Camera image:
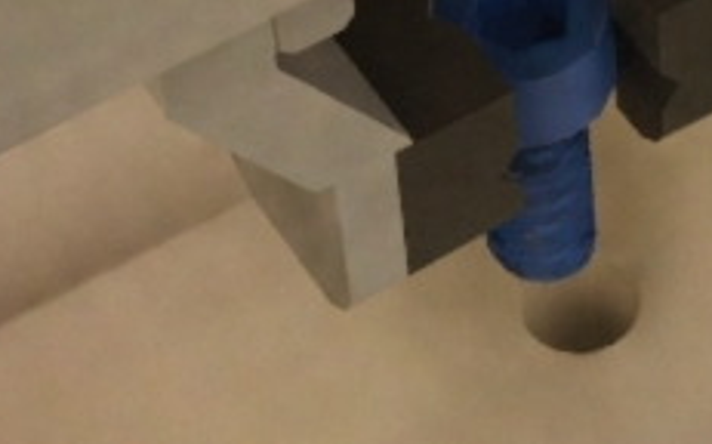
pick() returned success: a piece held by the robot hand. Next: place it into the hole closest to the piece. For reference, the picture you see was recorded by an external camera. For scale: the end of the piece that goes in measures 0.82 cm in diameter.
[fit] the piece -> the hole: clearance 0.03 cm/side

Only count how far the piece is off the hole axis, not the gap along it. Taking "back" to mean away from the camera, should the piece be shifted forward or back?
back
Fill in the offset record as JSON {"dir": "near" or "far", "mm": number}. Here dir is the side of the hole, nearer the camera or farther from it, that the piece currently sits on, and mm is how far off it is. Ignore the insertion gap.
{"dir": "near", "mm": 1.3}
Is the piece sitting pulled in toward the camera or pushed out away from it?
Pulled in toward the camera, 1.3 mm.
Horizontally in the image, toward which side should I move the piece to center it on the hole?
The right.
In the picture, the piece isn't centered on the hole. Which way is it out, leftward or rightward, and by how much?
Leftward, 2.5 mm
